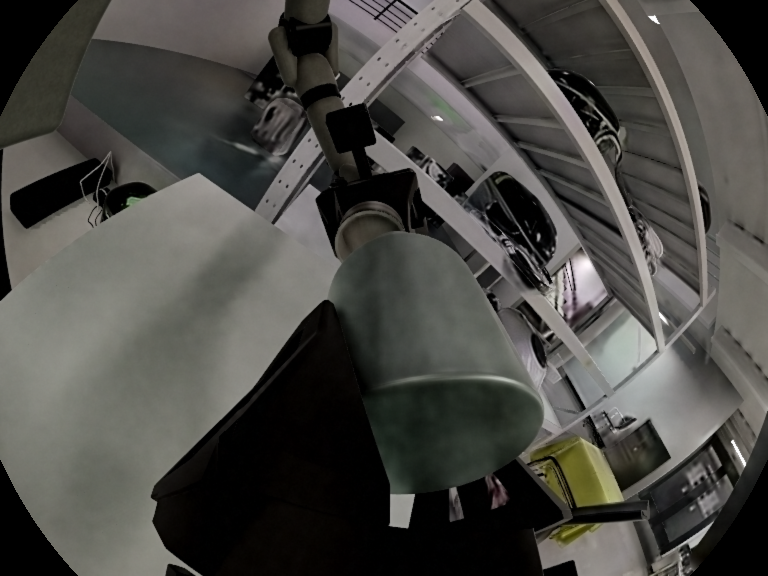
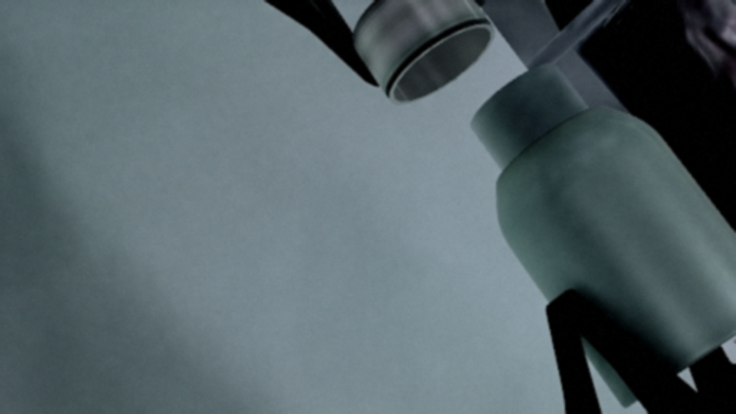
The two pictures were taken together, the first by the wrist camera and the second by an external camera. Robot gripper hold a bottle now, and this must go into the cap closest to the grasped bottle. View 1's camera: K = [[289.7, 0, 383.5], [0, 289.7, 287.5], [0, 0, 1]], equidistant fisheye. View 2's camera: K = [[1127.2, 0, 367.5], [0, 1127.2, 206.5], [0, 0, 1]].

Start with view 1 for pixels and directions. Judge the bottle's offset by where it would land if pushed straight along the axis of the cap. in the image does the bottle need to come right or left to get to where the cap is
left
